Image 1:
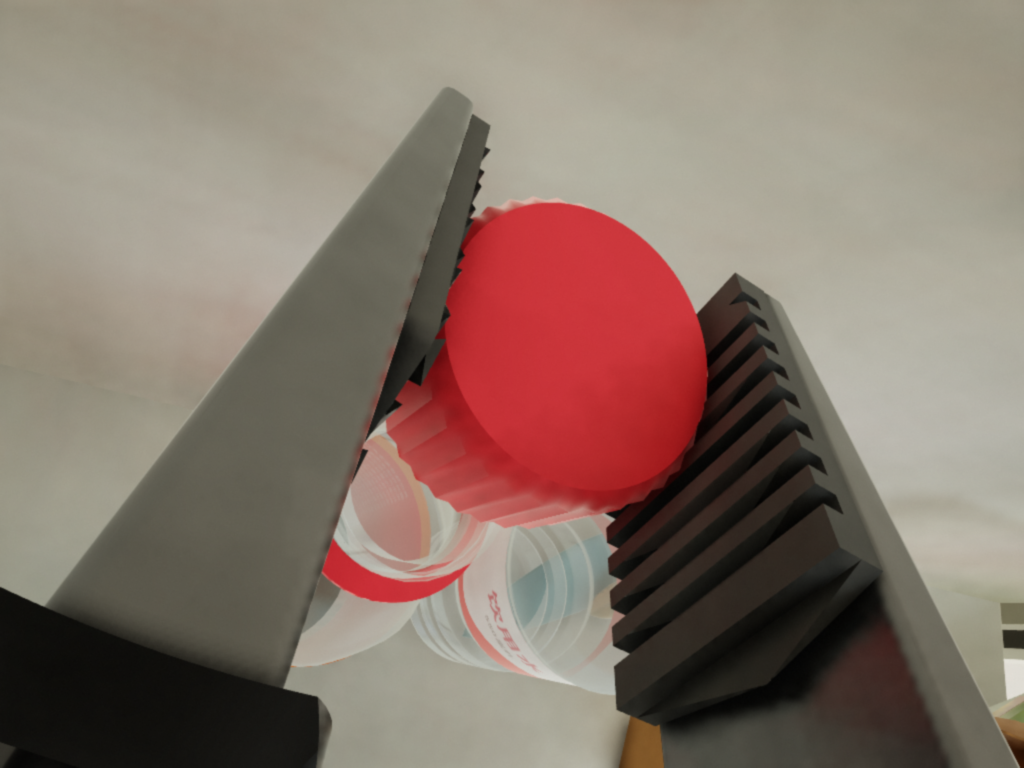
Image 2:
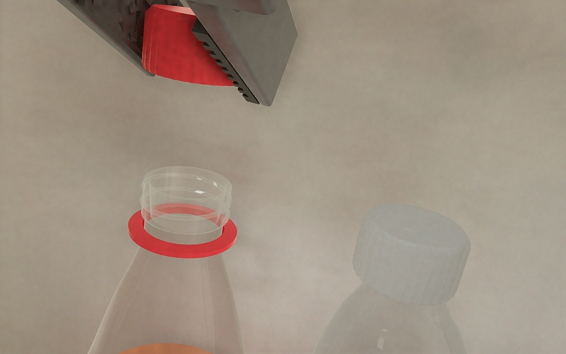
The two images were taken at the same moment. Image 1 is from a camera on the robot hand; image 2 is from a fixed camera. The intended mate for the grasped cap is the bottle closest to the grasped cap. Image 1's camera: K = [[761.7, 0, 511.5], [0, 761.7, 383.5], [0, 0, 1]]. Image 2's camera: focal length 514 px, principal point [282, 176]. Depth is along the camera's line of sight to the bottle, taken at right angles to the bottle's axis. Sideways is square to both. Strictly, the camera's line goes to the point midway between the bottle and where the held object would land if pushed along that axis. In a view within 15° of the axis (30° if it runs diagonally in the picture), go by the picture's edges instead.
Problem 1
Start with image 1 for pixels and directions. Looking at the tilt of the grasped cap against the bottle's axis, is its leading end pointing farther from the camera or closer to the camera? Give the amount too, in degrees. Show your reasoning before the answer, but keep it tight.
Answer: Leading end at [509, 387]
10 mm back along its center line: [552, 360]
If it were straight, that would be at [552, 362]
The difference has a component of 0.6 px farther from the camera
At about 8.66 px/mm, that's 0.6 / 8.66 = 0.1 mm
Its tail end leans asin(0.1 / 10) = 1° that way, so its leading end points closer to the camera
Answer: 1 degree closer
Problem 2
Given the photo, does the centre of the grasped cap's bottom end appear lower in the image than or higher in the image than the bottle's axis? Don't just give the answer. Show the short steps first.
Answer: Leading end at [509, 387], bottle at [428, 484]
Gap along the axis ≈ 30.3 mm
Pushed straight on, it lands at [418, 441]
Its miss has a component of 42.6 px up in the image
Scale that way ≈ 7.06 px/mm
Offset = 42.6 / 7.06 = 6.0 mm
Answer: Higher
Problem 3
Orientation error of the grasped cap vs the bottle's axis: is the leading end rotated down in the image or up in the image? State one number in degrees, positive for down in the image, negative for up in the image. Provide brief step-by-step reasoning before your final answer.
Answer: Leading end at [509, 387]
10 mm back along its center line: [552, 360]
If it were straight, that would be at [552, 362]
The difference has a component of 1.1 px up in the image
At about 10.33 px/mm, that's 1.1 / 10.33 = 0.1 mm
Its tail end leans asin(0.1 / 10) = 1° that way, so its leading end points down in the image
Answer: +1
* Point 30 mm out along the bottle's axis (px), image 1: [521, 444]
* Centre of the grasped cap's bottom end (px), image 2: [197, 73]
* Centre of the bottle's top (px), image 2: [188, 182]
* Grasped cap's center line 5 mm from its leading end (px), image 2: [199, 55]
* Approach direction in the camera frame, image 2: [-0.16, 0.92, 0.35]
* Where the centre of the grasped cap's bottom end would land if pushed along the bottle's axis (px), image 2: [187, 173]
